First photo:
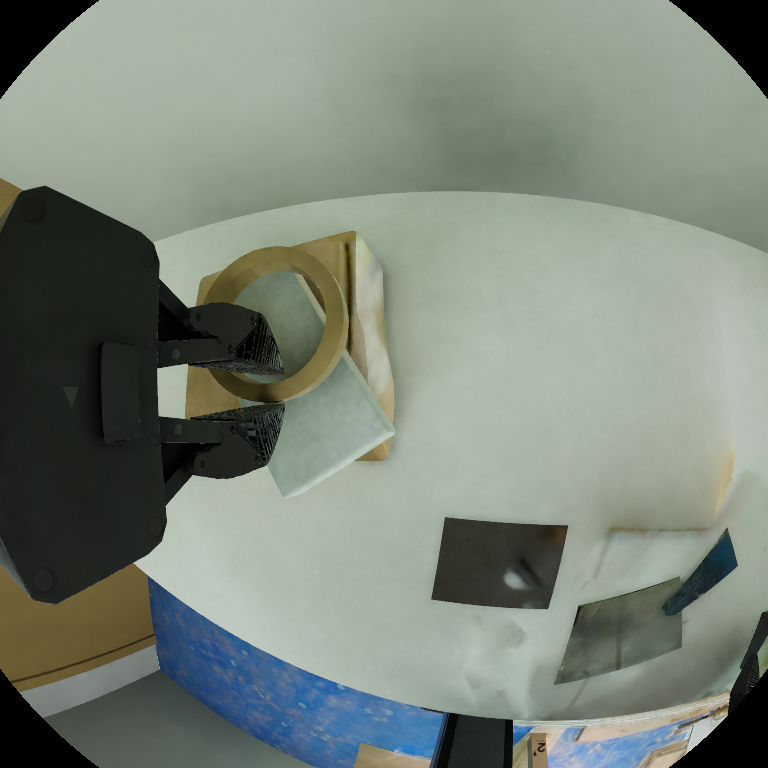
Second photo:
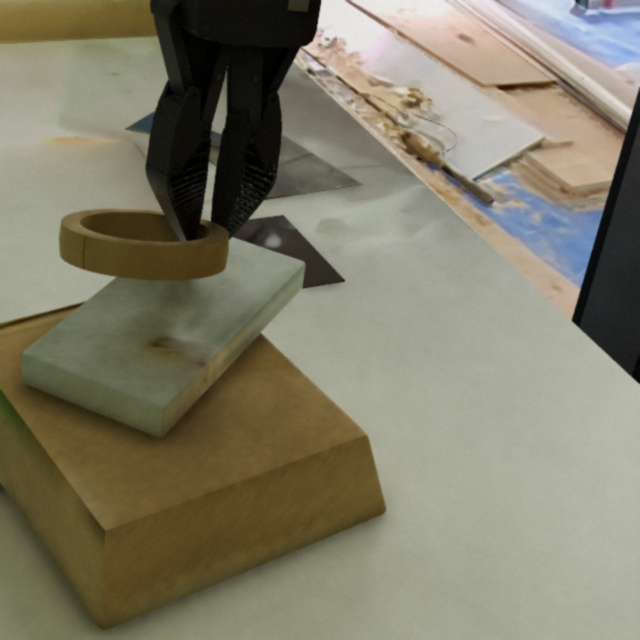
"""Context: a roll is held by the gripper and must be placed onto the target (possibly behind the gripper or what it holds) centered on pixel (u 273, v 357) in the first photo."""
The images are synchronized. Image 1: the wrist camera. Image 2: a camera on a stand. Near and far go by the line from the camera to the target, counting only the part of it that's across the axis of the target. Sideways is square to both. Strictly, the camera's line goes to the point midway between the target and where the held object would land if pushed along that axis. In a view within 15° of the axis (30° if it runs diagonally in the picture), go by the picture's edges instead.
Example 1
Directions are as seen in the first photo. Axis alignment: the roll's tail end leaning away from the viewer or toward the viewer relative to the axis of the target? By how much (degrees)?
17° toward
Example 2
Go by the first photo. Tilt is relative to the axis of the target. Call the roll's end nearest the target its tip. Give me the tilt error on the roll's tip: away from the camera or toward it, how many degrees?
Away from the camera, 17°
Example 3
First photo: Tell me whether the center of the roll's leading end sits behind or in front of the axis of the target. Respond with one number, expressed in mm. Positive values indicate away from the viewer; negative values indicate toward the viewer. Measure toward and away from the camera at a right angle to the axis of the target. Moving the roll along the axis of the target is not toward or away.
-10
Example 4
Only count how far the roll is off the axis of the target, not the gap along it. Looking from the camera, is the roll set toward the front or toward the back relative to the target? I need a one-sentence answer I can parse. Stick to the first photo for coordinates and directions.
It is set toward the front.
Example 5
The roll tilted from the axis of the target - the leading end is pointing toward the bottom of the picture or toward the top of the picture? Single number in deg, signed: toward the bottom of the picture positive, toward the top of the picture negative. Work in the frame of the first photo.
-2
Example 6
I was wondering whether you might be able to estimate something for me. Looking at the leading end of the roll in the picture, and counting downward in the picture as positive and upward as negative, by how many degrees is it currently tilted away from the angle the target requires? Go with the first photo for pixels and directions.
-2°
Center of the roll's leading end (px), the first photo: x=276, y=326
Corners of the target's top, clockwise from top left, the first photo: x=205, y=309, x=276, y=243, x=388, y=431, x=282, y=499
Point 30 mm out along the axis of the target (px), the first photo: x=247, y=346
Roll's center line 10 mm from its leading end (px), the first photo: x=270, y=323
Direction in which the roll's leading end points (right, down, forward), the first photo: [0.04, 0.01, 1.00]
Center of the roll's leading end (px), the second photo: x=143, y=259
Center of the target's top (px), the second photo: x=175, y=302
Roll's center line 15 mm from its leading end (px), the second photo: x=145, y=234
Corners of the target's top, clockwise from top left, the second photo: x=20, y=351, x=185, y=219, x=306, y=260, x=163, y=407
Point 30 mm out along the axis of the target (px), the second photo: x=178, y=259
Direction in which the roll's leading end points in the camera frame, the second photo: [-0.11, 0.96, 0.27]
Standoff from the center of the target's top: 23 mm
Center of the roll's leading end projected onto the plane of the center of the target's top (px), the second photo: x=142, y=292
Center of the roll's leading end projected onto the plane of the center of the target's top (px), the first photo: x=294, y=336
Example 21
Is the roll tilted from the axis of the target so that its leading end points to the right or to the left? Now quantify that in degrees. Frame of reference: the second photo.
1° left
